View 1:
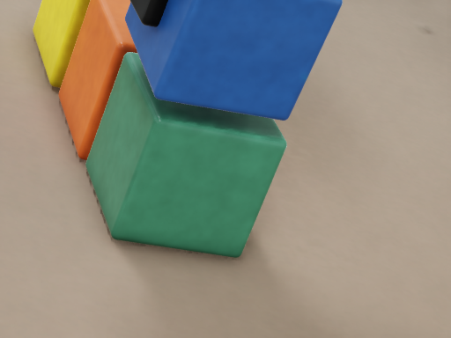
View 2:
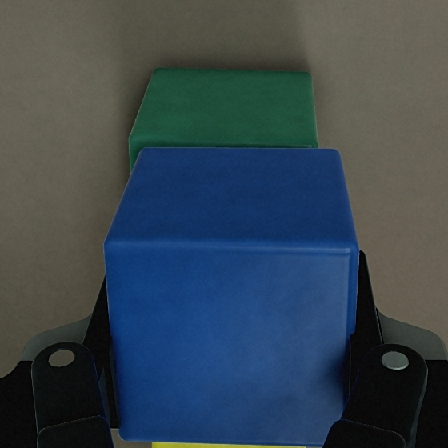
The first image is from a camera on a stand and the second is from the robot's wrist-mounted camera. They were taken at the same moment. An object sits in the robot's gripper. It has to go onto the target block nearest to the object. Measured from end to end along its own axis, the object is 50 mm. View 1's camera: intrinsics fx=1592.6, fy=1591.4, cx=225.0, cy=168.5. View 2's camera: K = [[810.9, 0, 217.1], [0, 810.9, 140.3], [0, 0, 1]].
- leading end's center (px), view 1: (203, 71)
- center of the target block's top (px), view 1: (206, 95)
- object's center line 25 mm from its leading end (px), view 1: (229, 10)
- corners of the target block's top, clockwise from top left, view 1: (125, 48), (250, 74), (290, 143), (157, 118)
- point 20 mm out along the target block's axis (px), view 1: (225, 45)
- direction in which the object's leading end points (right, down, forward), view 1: [-0.36, 0.78, 0.51]
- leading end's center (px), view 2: (240, 234)
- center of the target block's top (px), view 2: (221, 221)
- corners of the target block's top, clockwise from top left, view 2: (127, 137), (318, 143), (308, 297), (135, 290)
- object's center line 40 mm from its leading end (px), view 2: (233, 323)
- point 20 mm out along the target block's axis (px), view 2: (216, 264)
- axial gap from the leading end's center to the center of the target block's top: 10 mm
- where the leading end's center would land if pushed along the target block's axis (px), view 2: (241, 213)
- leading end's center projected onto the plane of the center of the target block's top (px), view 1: (194, 96)
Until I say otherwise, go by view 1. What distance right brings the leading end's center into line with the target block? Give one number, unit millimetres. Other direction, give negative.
+4
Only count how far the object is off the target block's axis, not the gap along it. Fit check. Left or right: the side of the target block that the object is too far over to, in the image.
Left
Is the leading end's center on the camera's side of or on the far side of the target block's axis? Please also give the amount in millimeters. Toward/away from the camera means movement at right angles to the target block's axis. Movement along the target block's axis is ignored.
camera's side, 5 mm
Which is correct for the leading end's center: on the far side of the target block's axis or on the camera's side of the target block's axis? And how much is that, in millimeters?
camera's side, 5 mm
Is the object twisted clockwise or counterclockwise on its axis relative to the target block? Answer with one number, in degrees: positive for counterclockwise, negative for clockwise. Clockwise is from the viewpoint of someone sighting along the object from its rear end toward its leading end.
+1.4
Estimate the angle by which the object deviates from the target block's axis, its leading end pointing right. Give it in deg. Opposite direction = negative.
-2.0
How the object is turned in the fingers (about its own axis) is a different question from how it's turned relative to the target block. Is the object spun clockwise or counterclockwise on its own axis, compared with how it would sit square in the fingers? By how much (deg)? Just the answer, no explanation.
clockwise, 1.4 degrees
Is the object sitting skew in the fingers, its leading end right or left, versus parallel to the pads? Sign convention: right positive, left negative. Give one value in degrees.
+0.2
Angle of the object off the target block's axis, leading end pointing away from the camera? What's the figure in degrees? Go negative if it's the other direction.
+5.1
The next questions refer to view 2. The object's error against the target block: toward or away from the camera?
Toward
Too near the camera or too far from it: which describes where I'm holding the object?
Too near the camera.
